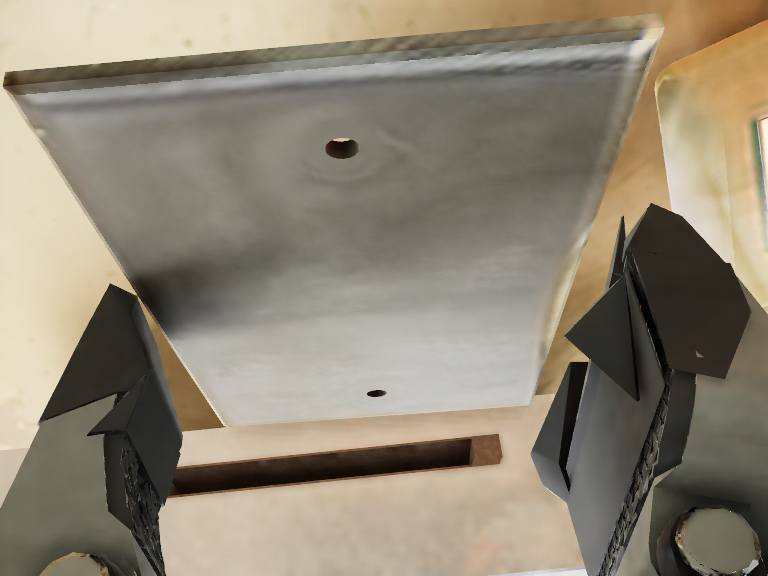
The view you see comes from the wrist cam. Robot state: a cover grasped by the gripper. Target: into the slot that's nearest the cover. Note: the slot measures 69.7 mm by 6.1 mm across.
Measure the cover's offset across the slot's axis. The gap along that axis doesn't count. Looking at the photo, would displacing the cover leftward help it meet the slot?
Yes

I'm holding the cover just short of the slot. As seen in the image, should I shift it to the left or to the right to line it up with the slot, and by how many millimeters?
To the left, 14.9 mm

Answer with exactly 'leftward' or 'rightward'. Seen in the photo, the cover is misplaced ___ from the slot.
rightward

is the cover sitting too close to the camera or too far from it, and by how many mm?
too far from the camera, 3.3 mm

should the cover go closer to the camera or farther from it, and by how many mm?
closer to the camera, 3.3 mm

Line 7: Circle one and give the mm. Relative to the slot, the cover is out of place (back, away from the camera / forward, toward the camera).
Back, away from the camera, 3.3 mm

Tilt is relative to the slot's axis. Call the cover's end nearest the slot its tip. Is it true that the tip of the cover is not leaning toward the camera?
Yes

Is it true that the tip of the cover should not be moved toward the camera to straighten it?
No

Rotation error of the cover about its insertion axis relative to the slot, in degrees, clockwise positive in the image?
+2

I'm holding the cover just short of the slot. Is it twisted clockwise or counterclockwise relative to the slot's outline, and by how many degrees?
Clockwise, 2 degrees.
